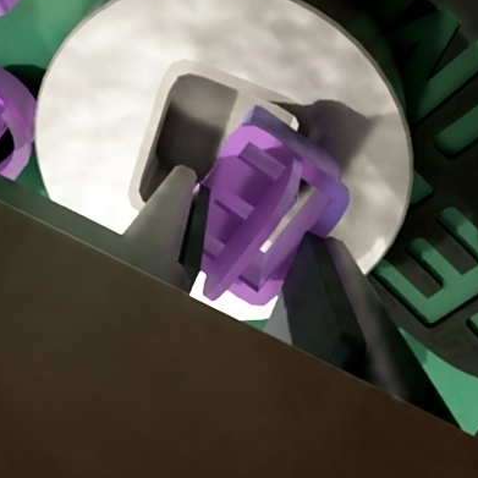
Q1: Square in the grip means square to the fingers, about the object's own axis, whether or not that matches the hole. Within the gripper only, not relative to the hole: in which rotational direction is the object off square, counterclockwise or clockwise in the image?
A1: Clockwise
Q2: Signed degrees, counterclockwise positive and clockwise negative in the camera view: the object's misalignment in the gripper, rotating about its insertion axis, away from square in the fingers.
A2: -11°
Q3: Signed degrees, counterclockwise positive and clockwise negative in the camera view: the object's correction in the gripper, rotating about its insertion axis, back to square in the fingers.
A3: 11°
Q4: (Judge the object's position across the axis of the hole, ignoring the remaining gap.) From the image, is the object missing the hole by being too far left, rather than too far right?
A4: No
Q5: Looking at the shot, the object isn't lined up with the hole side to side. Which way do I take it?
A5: Left
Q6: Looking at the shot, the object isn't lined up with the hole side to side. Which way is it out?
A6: Right
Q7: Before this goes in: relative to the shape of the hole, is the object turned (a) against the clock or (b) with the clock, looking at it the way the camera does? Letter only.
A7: b
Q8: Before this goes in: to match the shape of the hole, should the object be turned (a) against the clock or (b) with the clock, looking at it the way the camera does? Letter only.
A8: a
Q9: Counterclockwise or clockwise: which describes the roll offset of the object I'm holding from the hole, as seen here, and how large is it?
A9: Clockwise, 14°.
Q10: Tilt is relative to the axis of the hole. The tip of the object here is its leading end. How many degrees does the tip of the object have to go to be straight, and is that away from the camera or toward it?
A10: 4°, toward the camera
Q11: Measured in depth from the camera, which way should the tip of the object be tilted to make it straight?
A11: Toward the camera
